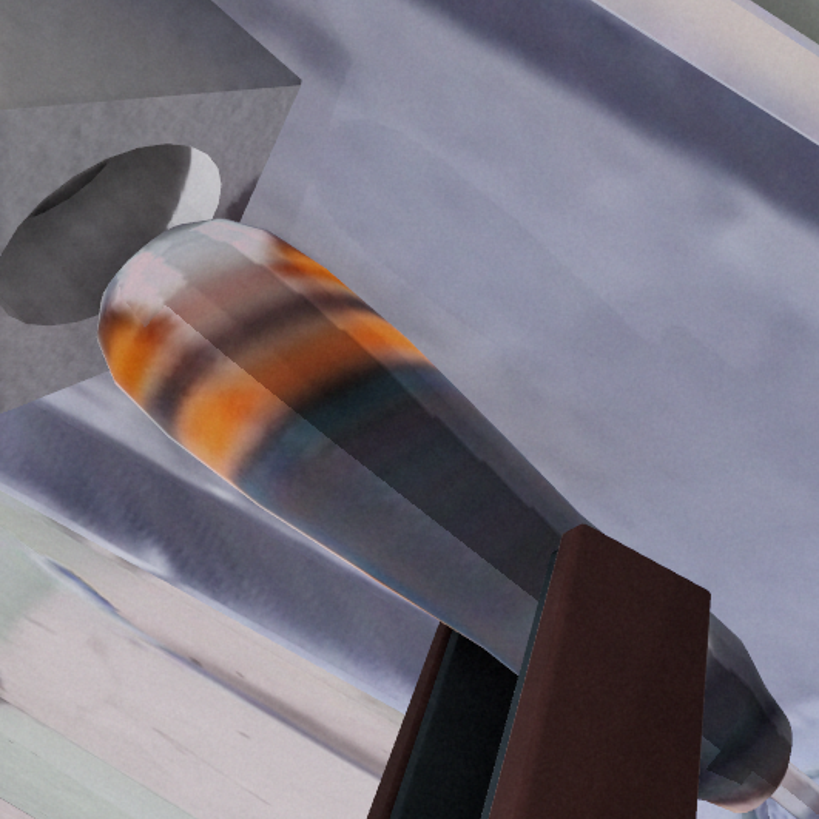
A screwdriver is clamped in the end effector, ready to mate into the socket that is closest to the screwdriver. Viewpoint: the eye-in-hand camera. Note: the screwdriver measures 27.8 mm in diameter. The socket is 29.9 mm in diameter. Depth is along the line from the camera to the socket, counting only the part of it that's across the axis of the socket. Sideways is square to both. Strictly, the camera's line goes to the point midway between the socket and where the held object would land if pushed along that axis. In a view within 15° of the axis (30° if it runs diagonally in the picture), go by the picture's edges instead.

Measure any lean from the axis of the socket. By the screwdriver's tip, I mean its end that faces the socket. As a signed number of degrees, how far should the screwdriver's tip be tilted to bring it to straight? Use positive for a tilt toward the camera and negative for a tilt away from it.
-15°
